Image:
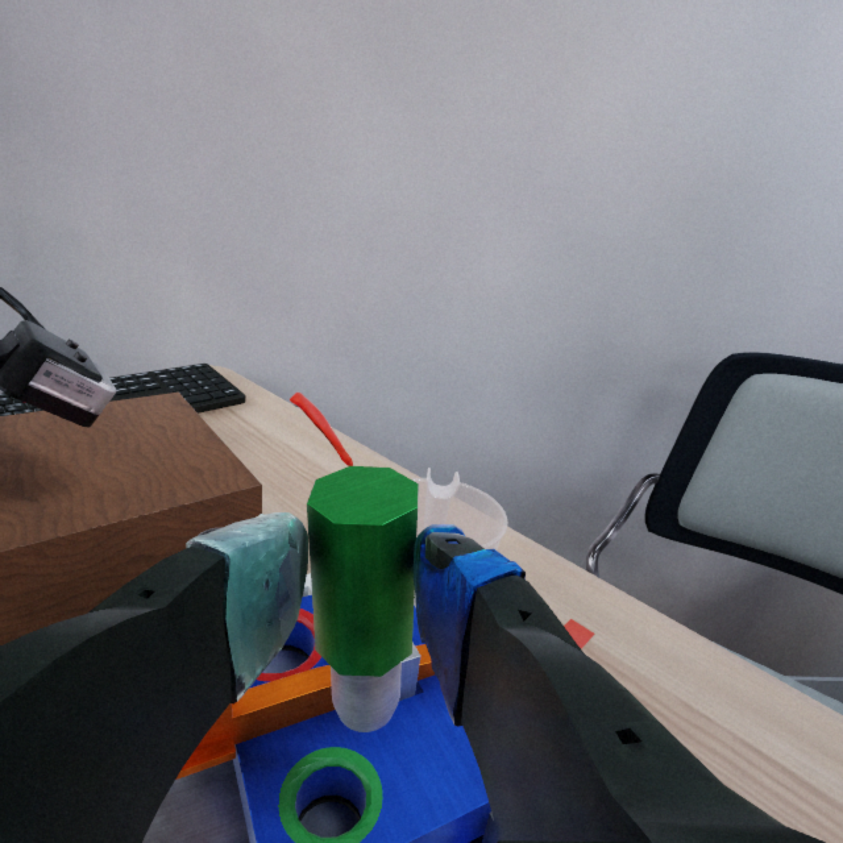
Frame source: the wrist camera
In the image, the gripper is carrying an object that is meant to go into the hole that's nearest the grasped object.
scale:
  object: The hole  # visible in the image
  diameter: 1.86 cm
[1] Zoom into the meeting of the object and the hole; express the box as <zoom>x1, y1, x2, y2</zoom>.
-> <zoom>200, 393, 650, 843</zoom>
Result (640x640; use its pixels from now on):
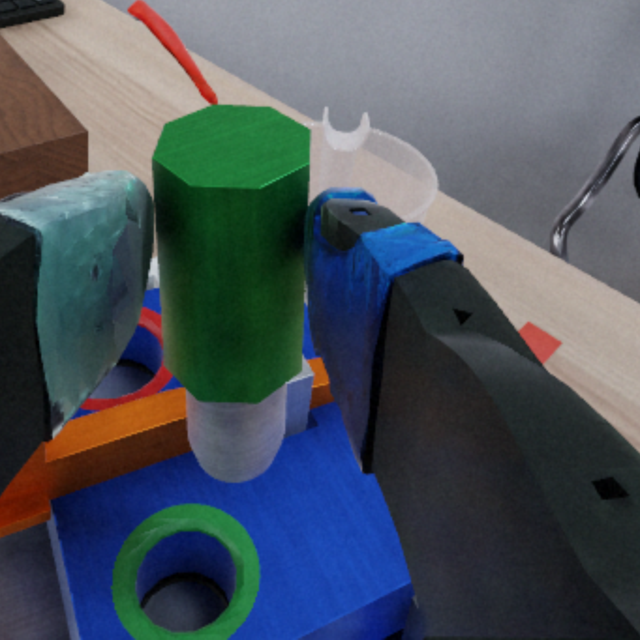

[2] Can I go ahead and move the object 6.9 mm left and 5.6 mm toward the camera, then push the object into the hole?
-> No. Tilt the object's upper end 4° right, pivoting on its lower end. Then make that move, and guide it straight in.

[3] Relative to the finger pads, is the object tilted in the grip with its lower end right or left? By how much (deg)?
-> right, 1°
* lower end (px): [236, 446]
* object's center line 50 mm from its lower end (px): [235, 218]
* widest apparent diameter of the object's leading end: 85 px
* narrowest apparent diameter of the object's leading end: 74 px
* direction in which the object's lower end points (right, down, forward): [-0.04, 0.91, 0.42]
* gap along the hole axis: 27.3 mm
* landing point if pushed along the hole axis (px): [226, 544]
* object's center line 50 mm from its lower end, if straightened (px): [260, 218]
